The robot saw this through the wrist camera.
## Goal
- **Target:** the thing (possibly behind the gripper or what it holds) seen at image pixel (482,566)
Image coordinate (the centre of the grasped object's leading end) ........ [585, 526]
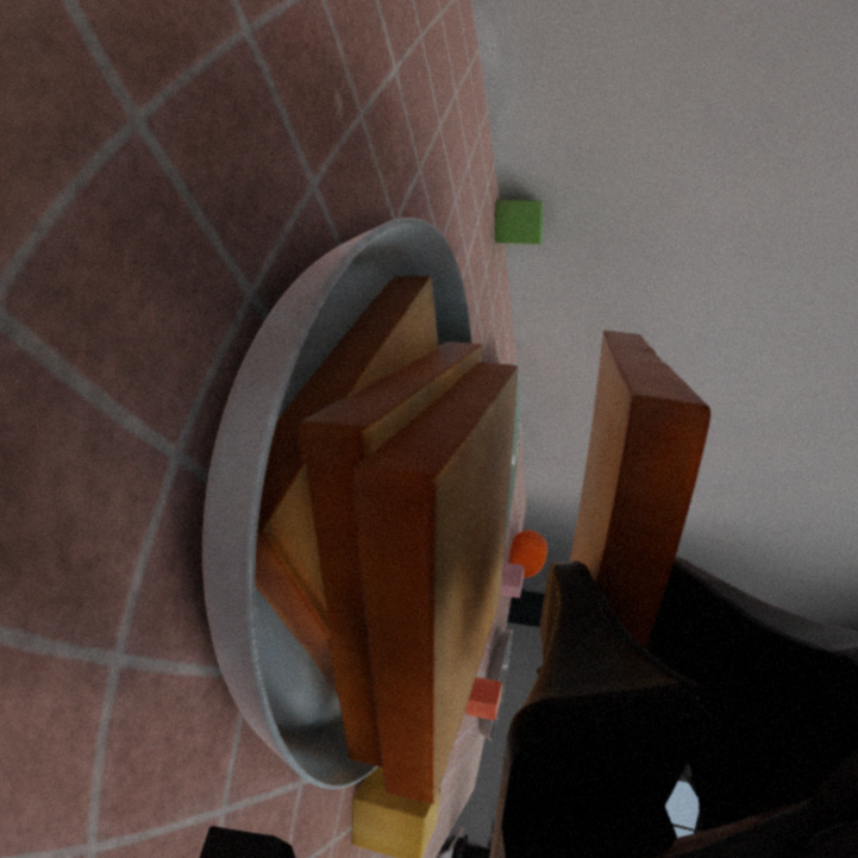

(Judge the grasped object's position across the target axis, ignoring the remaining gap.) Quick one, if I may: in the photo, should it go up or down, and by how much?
Down, 17.3 mm

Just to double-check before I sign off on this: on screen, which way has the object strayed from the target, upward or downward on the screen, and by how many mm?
Upward, 17.3 mm

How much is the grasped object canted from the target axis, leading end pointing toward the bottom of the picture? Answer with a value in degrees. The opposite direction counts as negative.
-0.5

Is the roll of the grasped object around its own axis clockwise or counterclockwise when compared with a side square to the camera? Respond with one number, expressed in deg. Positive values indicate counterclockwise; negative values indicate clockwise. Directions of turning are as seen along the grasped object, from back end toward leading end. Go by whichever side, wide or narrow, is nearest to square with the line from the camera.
+27.9

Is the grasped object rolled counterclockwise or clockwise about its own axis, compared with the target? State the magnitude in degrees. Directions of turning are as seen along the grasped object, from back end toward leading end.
0.7° clockwise

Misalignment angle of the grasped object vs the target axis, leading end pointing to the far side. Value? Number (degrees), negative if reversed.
-0.8

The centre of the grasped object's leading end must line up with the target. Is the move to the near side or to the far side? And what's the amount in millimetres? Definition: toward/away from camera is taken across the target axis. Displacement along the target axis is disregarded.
Unclear from this view: somewhere between 11.0 mm to the near side and 1.0 mm to the far side. A closer look or another angle would help.

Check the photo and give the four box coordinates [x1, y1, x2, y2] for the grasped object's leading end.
[543, 329, 632, 777]

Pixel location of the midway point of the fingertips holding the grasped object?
[606, 582]

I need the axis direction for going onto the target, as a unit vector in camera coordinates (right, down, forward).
[-0.97, -0.12, 0.21]

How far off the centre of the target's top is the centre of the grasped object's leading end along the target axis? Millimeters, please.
30.7 mm

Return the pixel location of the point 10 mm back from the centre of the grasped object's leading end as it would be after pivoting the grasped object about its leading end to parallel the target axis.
[616, 530]

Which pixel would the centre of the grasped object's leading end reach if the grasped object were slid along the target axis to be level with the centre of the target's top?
[491, 513]

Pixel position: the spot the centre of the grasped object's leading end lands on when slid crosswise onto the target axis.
[578, 580]
